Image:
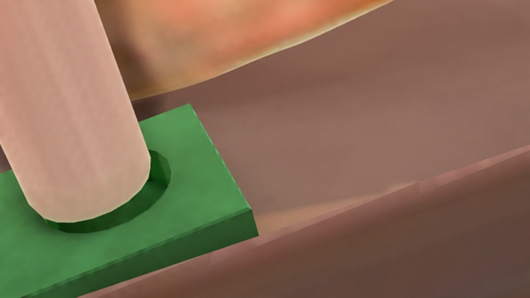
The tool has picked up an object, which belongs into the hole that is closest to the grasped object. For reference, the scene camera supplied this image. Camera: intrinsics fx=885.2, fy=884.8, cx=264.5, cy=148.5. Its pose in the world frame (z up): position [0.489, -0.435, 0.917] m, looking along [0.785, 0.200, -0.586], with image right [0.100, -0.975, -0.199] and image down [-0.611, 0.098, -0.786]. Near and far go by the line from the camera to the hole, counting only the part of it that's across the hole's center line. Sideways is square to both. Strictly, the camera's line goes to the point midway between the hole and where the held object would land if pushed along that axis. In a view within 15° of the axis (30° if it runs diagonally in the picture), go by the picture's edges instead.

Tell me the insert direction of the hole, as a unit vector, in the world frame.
[0.00, 0.00, -1.00]
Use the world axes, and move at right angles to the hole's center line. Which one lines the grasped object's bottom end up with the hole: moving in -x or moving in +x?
+x
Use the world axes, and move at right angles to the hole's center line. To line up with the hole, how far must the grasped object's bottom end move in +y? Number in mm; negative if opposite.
-2.7
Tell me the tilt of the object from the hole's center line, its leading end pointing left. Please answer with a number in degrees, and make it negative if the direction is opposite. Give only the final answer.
-0.1
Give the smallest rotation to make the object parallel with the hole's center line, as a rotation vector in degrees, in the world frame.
[2, -3, 0]
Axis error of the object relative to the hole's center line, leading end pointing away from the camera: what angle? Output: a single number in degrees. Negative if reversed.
-3.0
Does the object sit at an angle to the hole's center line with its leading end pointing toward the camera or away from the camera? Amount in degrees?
toward, 3.0 deg
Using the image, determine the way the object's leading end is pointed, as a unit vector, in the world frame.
[-0.05, -0.03, -1.00]
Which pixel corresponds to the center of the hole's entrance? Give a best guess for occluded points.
x=106, y=188
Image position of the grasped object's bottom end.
x=92, y=185
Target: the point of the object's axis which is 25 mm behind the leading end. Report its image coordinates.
x=61, y=109
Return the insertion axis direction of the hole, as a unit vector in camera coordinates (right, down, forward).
[0.20, 0.79, 0.59]
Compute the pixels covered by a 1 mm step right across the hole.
3.7
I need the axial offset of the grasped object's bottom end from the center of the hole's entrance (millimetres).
2.5 mm
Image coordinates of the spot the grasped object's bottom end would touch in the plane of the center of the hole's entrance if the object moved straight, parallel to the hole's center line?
x=95, y=192
